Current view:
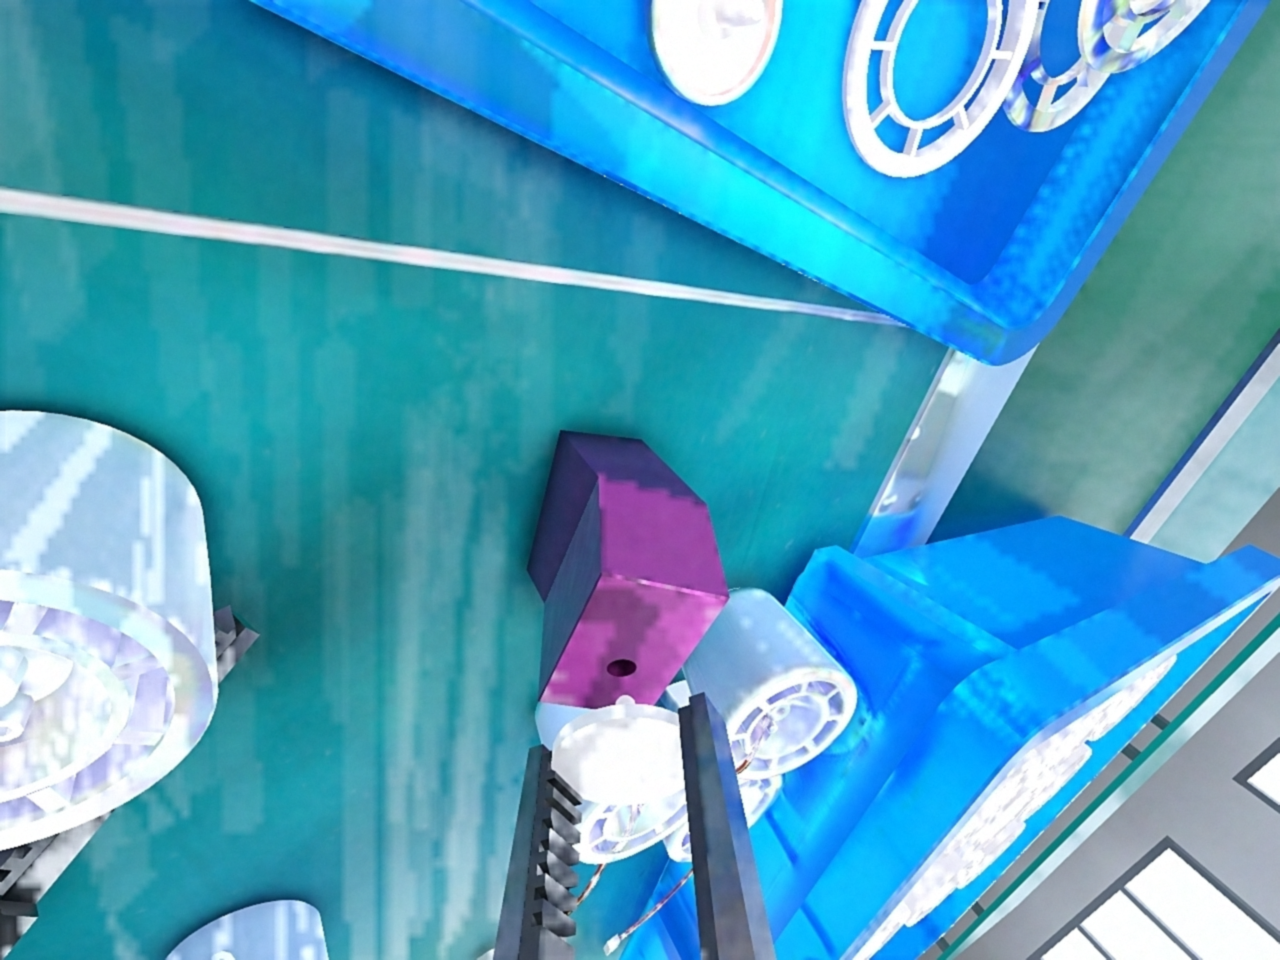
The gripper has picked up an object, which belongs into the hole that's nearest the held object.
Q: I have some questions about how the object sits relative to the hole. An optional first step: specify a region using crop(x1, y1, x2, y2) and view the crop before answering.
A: crop(500, 580, 730, 810)
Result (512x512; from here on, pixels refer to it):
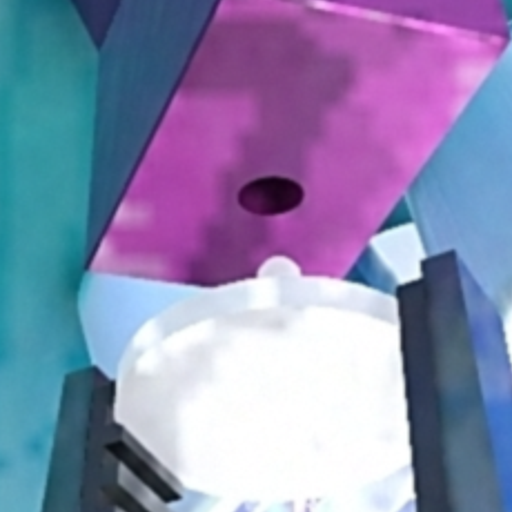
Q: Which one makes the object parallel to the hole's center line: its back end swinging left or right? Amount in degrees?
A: right, 1°
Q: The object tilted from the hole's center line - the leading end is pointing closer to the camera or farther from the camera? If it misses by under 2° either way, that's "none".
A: farther
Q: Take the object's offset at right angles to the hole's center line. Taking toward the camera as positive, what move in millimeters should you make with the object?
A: -2 mm
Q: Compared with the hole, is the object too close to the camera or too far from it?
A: Too close
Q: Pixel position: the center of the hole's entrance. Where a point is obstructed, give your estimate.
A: (270, 196)
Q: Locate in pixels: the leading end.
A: (278, 266)
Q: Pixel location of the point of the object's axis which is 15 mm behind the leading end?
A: (283, 399)
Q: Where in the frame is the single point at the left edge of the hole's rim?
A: (237, 198)
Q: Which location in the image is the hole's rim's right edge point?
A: (304, 193)
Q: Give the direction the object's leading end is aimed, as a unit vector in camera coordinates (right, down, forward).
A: [-0.05, -0.54, 0.84]
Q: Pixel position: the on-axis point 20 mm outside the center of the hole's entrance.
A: (280, 369)
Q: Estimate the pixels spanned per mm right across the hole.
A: 8.9
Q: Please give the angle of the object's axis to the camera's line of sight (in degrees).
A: 54°
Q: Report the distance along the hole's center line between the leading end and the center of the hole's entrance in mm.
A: 10 mm
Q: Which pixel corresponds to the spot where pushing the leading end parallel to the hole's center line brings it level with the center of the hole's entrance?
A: (274, 186)
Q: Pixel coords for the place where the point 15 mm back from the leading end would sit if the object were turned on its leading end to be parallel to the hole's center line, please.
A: (286, 407)
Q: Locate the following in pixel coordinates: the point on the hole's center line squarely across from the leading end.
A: (275, 276)
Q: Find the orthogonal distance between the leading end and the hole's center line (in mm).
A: 2 mm
